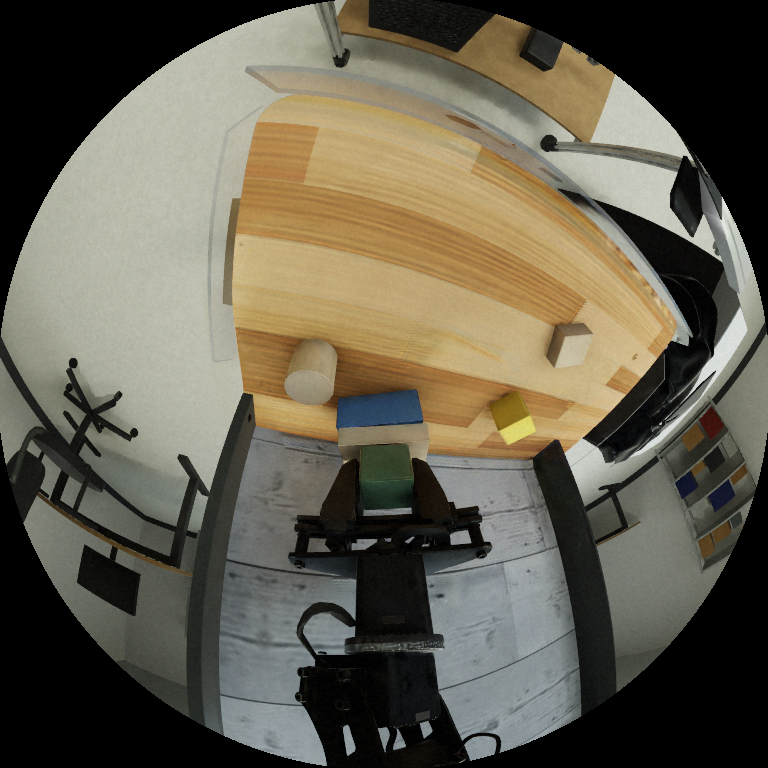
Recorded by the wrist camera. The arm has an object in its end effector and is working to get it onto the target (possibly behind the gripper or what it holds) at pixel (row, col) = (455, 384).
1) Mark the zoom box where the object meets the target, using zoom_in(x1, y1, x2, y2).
zoom_in(280, 380, 460, 560)
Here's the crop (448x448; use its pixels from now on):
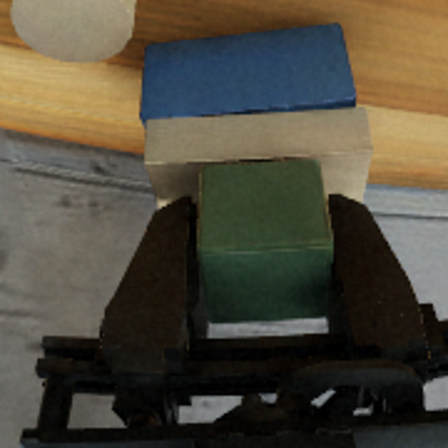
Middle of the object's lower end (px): (262, 201)
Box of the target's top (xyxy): [143, 150, 374, 215]
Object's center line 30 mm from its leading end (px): (267, 287)
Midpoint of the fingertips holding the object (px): (264, 229)
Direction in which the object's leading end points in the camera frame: [-0.04, -0.45, 0.89]
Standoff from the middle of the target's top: 6.8 mm
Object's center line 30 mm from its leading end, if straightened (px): (269, 306)
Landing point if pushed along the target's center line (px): (261, 179)
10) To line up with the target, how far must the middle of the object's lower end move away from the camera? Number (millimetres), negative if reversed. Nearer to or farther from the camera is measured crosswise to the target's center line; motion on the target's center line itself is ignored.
3.8
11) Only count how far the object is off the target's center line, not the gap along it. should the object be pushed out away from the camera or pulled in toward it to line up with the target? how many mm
pushed out away from the camera, 3.8 mm
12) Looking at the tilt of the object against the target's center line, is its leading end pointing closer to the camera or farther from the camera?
Farther
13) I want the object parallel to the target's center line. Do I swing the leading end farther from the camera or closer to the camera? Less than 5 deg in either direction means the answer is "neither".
Closer
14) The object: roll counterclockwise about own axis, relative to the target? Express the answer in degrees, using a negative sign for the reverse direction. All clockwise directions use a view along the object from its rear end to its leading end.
0
